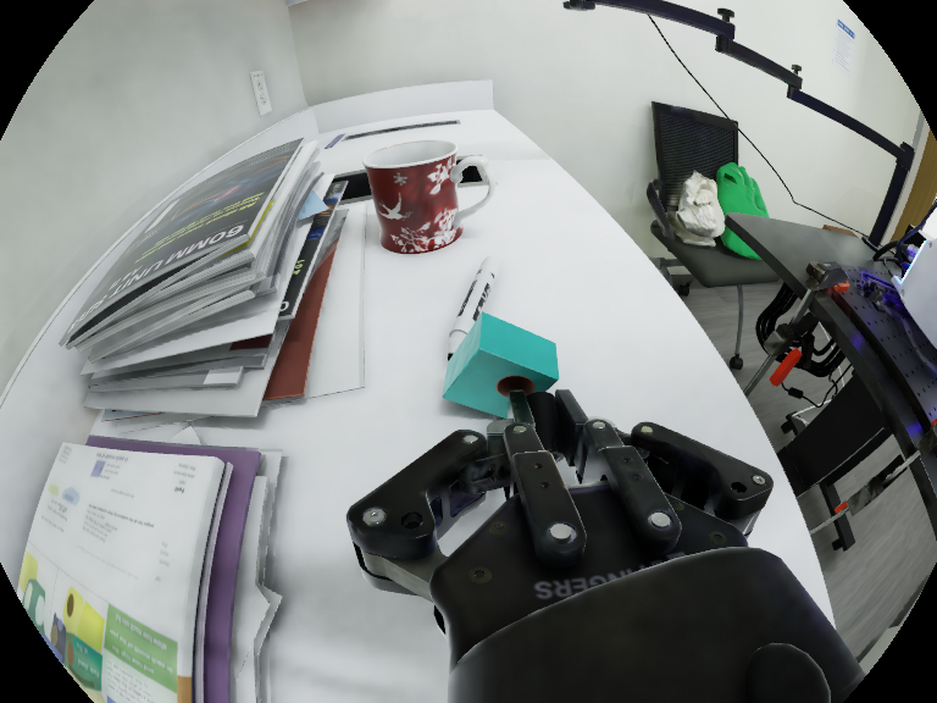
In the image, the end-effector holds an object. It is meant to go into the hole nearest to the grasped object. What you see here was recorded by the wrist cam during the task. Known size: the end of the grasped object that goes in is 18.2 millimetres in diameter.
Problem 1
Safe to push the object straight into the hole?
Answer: Not yet. Swing the object's tail end 5° left and 5° towards the camera, pivoting on its leading end. Move the object 11.8 mm left and 2.6 mm towards the camera. Then push it straight in.

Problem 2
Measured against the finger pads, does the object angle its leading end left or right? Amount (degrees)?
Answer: 0°
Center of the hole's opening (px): (515, 387)
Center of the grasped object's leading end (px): (538, 399)
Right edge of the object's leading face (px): (554, 397)
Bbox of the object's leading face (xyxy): [522, 391, 554, 407]
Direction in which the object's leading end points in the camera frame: [-0.01, -0.78, 0.62]
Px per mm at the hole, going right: 2.0
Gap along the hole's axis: 6.1 mm
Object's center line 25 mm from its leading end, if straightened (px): (540, 443)
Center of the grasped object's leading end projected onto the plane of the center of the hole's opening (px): (538, 389)
